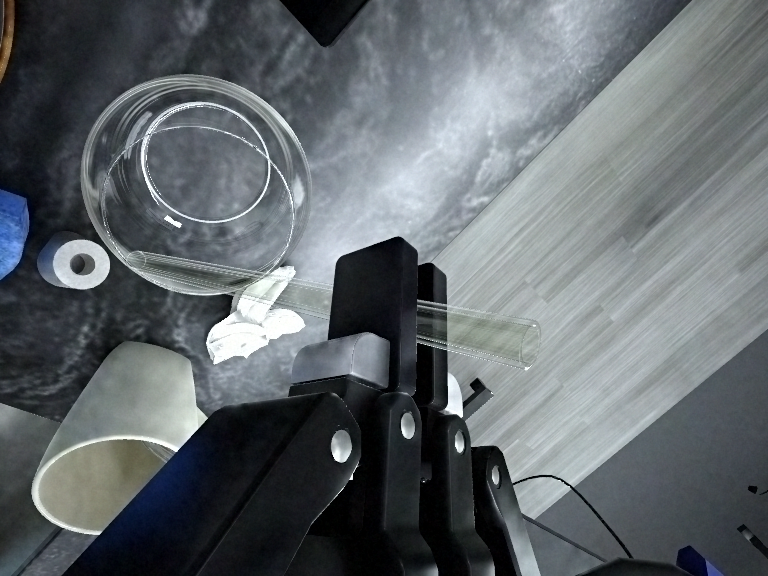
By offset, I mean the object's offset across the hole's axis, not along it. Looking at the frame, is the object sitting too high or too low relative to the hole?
Too high
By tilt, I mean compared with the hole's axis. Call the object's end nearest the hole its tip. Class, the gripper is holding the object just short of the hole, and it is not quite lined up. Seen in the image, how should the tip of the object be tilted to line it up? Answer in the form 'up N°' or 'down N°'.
down 4°
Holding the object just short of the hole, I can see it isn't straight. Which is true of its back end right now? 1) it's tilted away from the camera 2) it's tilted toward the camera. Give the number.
2
